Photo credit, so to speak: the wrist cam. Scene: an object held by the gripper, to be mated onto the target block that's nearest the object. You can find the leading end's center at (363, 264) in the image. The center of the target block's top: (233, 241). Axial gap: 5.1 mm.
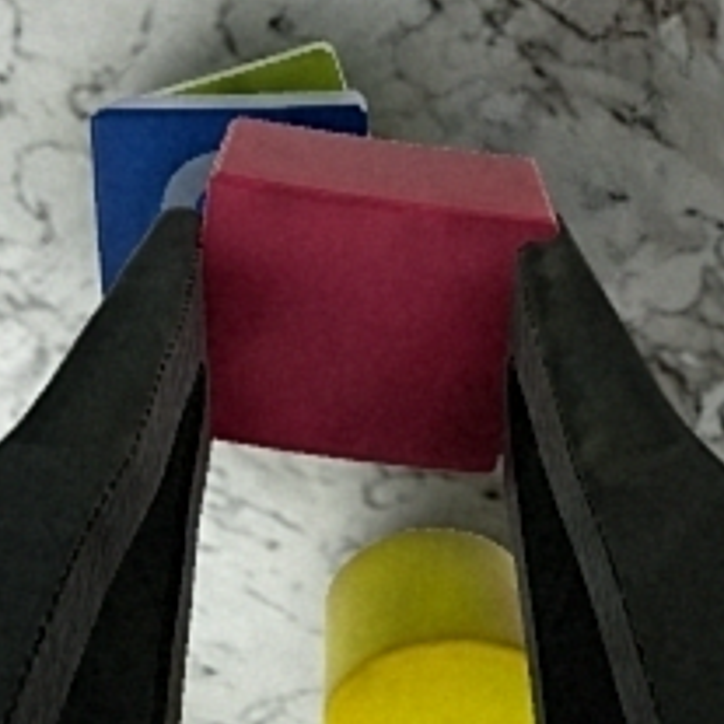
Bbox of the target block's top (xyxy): [86, 102, 383, 366]
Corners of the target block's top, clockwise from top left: (86, 108), (368, 102), (383, 362), (105, 366)
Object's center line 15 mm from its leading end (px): (360, 341)
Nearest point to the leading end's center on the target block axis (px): (229, 253)
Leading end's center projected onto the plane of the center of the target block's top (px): (361, 252)
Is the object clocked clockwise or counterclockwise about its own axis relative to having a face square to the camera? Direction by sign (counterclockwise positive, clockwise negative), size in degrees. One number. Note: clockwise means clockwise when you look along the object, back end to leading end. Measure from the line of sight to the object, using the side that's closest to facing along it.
-7
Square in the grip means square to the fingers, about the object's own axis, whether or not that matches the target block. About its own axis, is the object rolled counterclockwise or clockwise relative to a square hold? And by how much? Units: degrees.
Clockwise, 10 degrees
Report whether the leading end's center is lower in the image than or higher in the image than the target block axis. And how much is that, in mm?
Lower, 1 mm
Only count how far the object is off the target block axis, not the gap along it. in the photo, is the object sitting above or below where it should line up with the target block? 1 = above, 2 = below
2
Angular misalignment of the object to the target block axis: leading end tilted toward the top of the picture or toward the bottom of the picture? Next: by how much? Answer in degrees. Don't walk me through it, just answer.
Up, 13 degrees
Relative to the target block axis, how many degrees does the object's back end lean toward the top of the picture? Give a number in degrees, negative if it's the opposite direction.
-13
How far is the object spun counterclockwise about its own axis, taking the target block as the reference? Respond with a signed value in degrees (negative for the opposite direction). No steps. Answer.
-12
